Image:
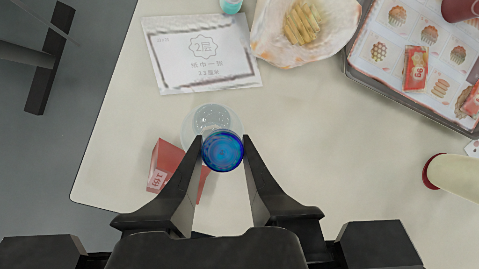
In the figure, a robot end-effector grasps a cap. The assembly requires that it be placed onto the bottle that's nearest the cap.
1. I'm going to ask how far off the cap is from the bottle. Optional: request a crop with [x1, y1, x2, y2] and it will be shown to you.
[190, 100, 290, 200]
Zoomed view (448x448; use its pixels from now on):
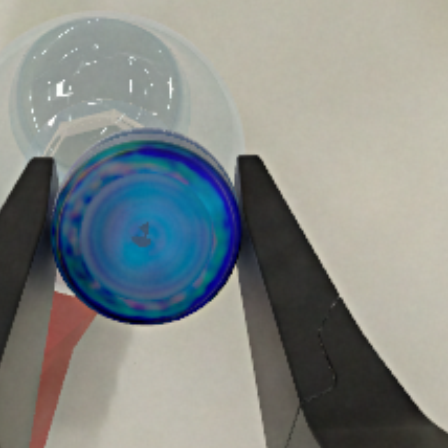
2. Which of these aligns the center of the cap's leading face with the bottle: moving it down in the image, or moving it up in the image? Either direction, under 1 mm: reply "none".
Up
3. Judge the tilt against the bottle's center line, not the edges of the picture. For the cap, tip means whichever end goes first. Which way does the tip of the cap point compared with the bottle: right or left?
Right
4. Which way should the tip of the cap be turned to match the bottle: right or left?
Left
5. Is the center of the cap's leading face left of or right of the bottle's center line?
Right
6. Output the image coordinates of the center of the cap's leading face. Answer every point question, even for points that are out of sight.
(147,214)
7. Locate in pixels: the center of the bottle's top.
(106,189)
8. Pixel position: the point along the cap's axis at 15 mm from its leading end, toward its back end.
(147,236)
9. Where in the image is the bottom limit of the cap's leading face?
(148,300)
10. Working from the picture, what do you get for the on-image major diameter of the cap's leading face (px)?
179 px
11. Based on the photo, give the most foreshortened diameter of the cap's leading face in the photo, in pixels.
172 px
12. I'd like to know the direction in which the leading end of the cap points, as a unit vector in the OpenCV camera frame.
[-0.08, -0.17, 0.98]
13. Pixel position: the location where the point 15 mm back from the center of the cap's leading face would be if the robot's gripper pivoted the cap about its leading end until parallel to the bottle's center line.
(152,236)
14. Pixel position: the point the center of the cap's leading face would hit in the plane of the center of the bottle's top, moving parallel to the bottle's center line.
(145,207)
